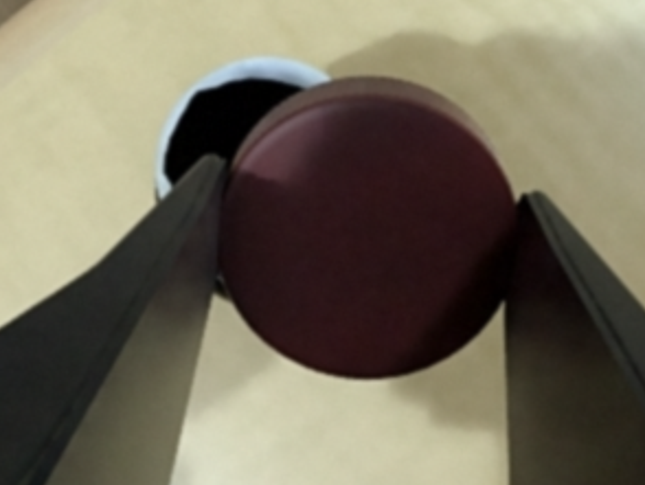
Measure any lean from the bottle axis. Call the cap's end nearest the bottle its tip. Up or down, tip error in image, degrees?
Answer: Up 27.3°

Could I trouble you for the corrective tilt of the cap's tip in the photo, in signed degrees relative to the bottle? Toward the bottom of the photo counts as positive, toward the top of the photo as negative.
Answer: +27.3°

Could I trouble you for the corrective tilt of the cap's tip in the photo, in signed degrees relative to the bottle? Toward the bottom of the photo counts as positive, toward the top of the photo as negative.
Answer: +27.3°

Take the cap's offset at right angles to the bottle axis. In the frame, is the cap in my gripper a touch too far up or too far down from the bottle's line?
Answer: down

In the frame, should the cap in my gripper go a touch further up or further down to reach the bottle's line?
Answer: up

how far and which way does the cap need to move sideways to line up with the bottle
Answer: 16.7 mm left
